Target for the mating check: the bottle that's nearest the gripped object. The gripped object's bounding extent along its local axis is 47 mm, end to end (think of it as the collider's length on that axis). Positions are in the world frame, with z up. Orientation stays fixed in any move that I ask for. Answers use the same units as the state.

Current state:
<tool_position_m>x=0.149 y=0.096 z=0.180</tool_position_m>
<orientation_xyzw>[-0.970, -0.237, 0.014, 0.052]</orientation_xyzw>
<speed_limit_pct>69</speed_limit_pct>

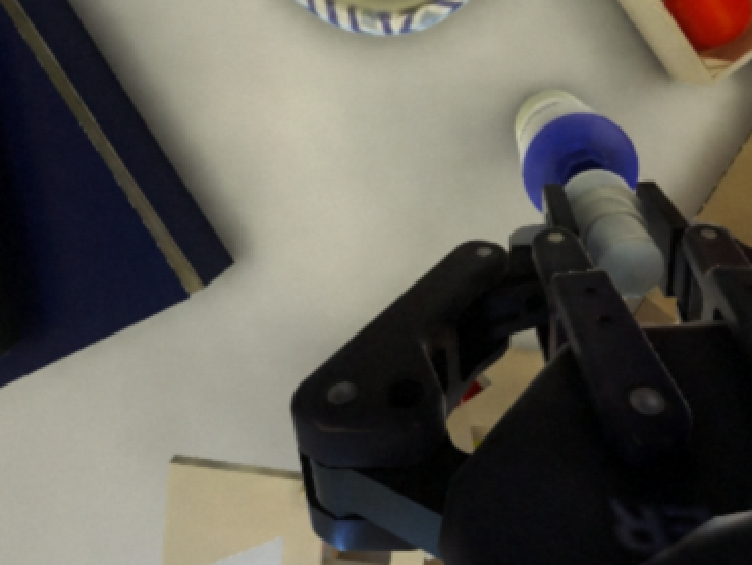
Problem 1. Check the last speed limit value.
69%
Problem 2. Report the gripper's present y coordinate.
0.096
